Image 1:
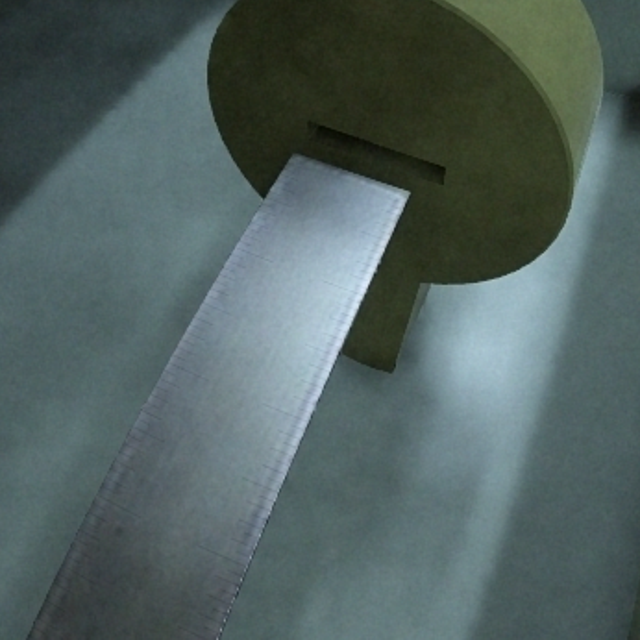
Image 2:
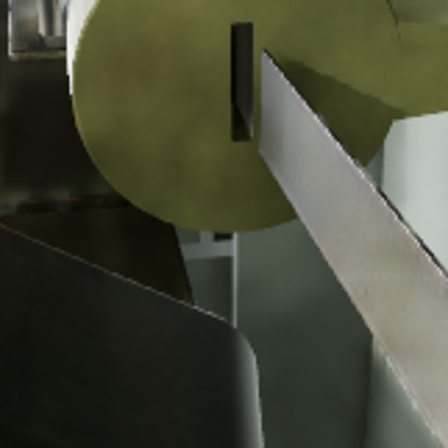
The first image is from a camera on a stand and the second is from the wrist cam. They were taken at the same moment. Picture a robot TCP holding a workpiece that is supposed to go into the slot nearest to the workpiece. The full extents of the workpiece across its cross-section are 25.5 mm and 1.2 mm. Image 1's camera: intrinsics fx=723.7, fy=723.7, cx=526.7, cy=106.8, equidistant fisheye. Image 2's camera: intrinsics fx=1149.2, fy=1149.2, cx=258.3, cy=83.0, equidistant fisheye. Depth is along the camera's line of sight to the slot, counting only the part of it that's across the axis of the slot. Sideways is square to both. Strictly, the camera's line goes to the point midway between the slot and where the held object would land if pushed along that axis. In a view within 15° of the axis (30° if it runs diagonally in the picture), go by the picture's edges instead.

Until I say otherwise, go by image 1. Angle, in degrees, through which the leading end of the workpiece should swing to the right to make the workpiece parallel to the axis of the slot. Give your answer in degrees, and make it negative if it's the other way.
3
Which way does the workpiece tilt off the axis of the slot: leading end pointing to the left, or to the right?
left
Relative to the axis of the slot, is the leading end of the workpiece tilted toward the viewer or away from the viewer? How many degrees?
toward, 2°
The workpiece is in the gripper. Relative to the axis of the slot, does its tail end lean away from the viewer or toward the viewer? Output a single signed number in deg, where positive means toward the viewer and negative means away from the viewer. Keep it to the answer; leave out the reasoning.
-2
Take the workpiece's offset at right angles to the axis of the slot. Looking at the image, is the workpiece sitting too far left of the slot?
Yes
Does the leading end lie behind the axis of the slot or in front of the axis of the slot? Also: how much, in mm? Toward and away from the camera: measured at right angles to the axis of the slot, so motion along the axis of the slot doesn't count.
behind, 5.1 mm
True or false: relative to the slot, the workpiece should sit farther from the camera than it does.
False
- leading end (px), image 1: (351, 173)
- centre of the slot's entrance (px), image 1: (374, 152)
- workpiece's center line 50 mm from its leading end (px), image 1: (238, 388)
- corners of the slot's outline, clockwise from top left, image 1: (307, 120), (446, 167), (443, 185), (308, 139)
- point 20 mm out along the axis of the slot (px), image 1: (330, 224)
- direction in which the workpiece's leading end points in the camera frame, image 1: [0.22, -0.63, 0.74]
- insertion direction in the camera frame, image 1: [0.25, -0.59, 0.77]
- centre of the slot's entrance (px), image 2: (242, 83)
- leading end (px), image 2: (262, 100)
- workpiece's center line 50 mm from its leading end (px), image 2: (322, 186)
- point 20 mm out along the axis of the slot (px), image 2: (258, 115)
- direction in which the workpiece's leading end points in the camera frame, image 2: [-0.23, -0.32, 0.92]
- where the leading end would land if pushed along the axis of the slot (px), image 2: (259, 95)
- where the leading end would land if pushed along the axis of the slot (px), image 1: (358, 162)
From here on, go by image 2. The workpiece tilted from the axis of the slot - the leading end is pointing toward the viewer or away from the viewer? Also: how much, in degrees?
away, 1°
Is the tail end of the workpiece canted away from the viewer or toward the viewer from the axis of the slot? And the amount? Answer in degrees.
toward, 1°
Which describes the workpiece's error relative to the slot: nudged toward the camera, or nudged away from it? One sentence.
It's nudged away from the camera.
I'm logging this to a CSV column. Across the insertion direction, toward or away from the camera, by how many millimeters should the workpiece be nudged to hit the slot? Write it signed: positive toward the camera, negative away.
4.8
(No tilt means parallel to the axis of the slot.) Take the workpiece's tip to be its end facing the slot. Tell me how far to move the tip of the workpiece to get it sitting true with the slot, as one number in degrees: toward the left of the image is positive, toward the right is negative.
-3°
